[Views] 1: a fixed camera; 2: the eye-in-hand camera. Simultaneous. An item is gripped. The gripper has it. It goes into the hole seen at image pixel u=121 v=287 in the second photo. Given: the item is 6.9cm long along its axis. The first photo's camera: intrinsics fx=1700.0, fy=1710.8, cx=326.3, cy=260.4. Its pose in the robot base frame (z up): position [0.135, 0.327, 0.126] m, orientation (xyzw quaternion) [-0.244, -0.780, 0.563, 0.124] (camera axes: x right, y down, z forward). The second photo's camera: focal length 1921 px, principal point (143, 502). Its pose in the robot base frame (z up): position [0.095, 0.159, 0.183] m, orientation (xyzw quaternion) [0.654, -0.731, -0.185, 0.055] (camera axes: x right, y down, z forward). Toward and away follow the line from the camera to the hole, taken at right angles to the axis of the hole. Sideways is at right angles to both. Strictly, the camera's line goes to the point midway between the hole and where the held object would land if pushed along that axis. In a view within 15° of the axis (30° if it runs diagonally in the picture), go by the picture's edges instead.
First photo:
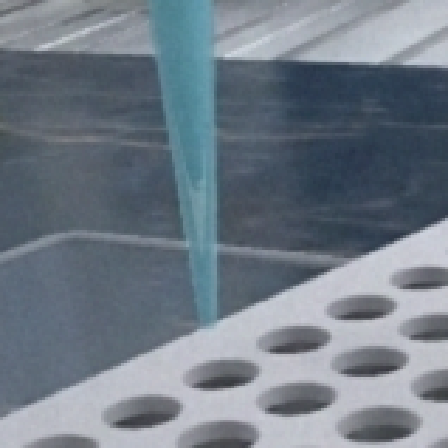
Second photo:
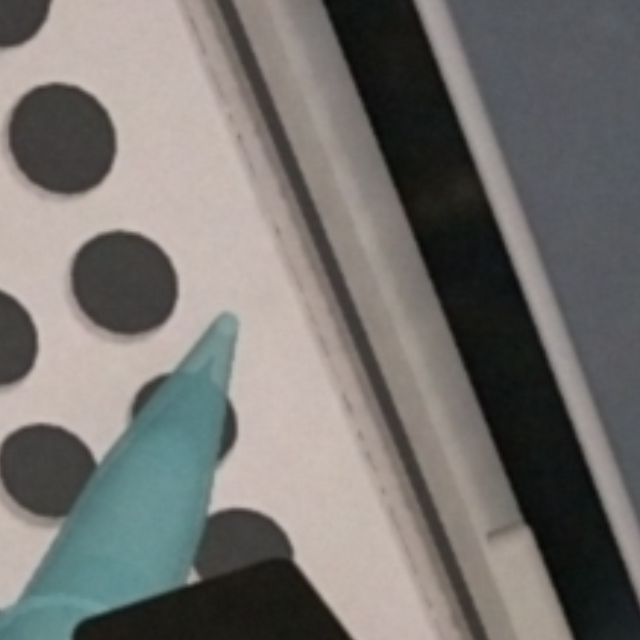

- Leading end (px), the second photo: (227, 323)
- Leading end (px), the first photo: (208, 326)
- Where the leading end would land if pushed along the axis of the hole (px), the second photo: (231, 314)
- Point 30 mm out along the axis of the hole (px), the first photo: (188, 81)
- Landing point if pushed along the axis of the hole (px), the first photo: (210, 345)
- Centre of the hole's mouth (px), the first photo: (221, 373)
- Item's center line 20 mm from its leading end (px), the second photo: (182, 420)
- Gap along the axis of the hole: 2.2 mm
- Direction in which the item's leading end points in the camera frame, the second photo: [0.17, -0.36, 0.92]
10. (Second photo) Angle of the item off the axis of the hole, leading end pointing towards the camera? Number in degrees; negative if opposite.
1.2
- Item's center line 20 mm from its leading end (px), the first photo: (192, 140)
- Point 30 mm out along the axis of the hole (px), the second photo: (23, 422)
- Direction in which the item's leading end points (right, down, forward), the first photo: [0.06, 0.94, 0.33]
